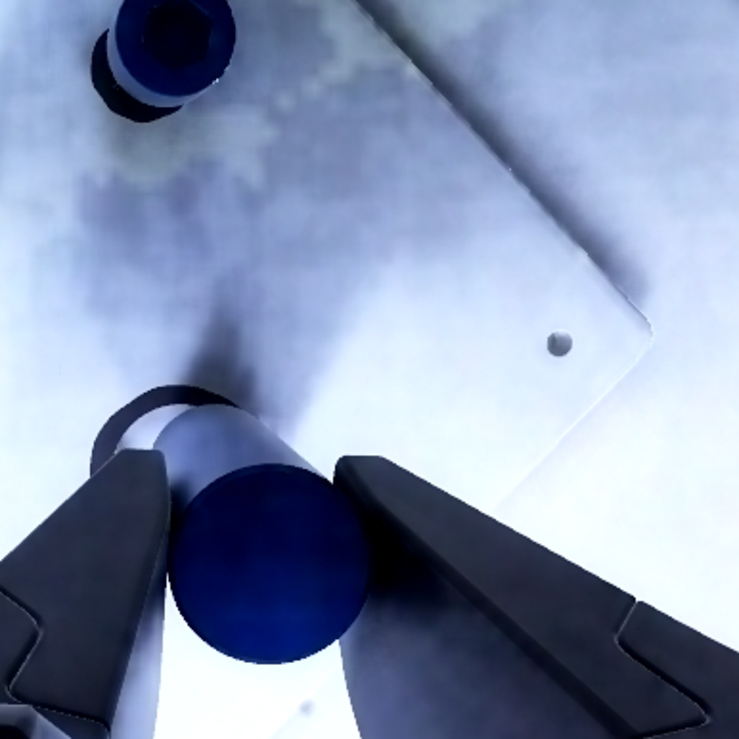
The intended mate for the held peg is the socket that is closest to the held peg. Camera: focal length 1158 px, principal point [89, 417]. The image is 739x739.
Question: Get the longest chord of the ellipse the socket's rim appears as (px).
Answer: 138 px
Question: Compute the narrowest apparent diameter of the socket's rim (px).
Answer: 133 px
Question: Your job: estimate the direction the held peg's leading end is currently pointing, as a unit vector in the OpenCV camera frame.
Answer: [0.02, -0.10, 0.99]
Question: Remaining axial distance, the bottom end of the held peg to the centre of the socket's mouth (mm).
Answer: Can't tell exactly from nearly end-on: about 0 to 9 mm. A side view would settle it.
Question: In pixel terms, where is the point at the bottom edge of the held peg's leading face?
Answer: [213, 535]
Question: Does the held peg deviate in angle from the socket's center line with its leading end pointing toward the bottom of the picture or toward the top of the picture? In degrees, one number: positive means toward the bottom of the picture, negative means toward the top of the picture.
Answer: 1
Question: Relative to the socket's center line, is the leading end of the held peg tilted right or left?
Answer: right
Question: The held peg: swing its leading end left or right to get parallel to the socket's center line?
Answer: left
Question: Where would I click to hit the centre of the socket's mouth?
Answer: [179, 472]
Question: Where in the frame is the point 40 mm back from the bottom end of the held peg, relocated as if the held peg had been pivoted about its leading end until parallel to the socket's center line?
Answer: [311, 545]
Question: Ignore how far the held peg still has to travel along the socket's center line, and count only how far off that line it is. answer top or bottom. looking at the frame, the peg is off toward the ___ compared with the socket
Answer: top
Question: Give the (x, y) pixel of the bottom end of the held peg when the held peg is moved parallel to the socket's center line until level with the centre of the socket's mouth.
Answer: [205, 463]
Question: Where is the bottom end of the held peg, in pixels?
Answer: [214, 470]
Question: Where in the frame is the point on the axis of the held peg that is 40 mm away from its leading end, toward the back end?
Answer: [253, 539]
